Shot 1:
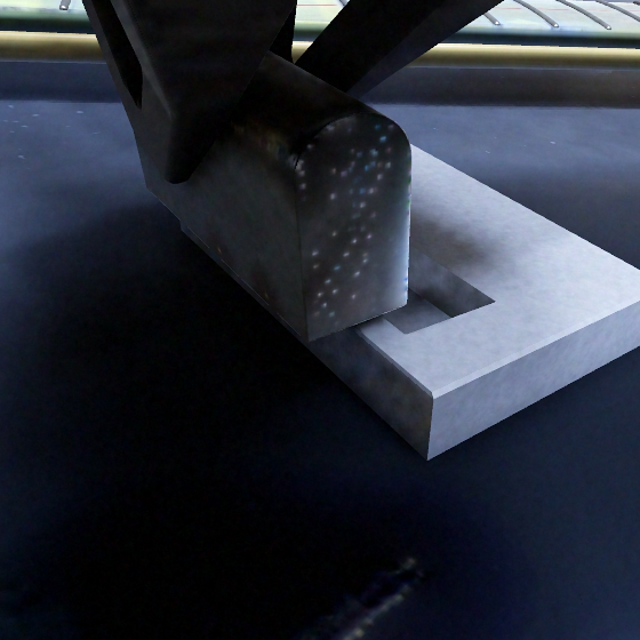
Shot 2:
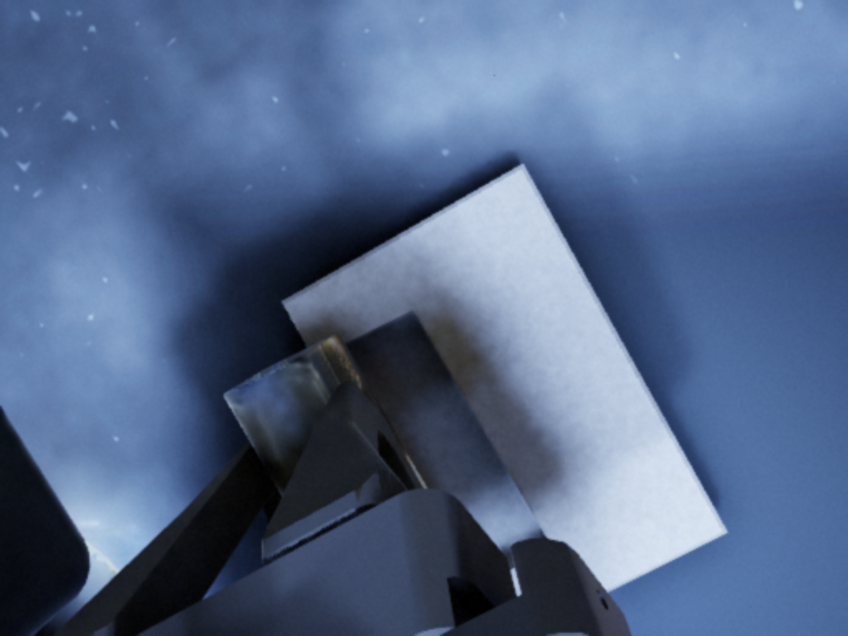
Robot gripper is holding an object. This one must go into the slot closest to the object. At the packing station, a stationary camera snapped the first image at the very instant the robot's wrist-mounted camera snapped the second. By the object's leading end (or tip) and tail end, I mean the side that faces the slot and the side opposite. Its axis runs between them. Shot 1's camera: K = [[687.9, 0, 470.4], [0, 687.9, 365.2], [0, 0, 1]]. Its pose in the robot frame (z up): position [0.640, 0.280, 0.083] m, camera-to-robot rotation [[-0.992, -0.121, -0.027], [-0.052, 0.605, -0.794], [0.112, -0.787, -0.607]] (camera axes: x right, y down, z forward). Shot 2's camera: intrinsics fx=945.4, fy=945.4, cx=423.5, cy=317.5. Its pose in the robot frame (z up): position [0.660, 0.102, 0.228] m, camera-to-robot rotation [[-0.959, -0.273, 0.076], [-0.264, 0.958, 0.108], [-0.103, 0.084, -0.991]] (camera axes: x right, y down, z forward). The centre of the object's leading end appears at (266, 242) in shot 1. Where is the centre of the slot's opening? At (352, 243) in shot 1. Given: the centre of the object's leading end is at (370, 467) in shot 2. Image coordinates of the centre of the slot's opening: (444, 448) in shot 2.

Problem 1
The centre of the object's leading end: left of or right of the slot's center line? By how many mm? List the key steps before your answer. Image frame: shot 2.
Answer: Leading end at (370, 467), slot at (444, 448)
Gap along the axis ≈ 2.6 mm
Pushed straight in, it lands at (372, 465)
Its miss has a component of 72.2 px left
Scale that way ≈ 4.29 px/mm
Offset = 72.2 / 4.29 = 16.8 mm
So: 16.8 mm left
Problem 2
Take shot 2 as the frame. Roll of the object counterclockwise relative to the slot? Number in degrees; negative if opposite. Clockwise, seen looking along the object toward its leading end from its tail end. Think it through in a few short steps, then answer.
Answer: Across its leading end, its midline runs from (302, 348) to (438, 585)
Matched to the slot, that would run from (302, 348) to (438, 585)
So it's rolled about 0°
So: 0
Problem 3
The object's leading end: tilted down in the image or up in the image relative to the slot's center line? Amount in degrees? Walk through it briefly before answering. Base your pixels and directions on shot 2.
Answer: Leading end at (370, 467)
10 mm back along its center line: (362, 480)
If it were straight, that would be at (363, 478)
The difference has a component of 2.1 px down in the image
At about 4.47 px/mm, that's 2.1 / 4.47 = 0.5 mm
Its tail end leans asin(0.5 / 10) = 3° that way, so its leading end points up in the image
So: 3 degrees up
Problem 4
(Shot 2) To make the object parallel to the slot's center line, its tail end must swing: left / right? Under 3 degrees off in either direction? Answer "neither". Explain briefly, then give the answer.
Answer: Leading end at (370, 467)
10 mm back along its center line: (362, 480)
If it were straight, that would be at (363, 478)
The difference has a component of 1.5 px left
At about 4.5 px/mm, that's 1.5 / 4.5 = 0.3 mm
Its tail end leans asin(0.3 / 10) = 2° that way, so its leading end points right
So: neither
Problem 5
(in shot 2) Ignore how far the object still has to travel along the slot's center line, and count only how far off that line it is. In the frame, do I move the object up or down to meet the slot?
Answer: up
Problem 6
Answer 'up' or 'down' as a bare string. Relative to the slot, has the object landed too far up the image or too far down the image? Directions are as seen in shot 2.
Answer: down
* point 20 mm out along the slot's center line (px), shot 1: (352, 148)
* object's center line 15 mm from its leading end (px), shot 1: (257, 169)
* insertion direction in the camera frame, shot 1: [-0.11, 0.79, 0.61]
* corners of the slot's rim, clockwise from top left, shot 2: (336, 347), (415, 303), (553, 549), (473, 590)
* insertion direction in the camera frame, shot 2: [0.10, -0.08, 0.99]
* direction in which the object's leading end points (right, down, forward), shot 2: [0.14, -0.13, 0.98]
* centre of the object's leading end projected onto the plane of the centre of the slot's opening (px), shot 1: (266, 254)
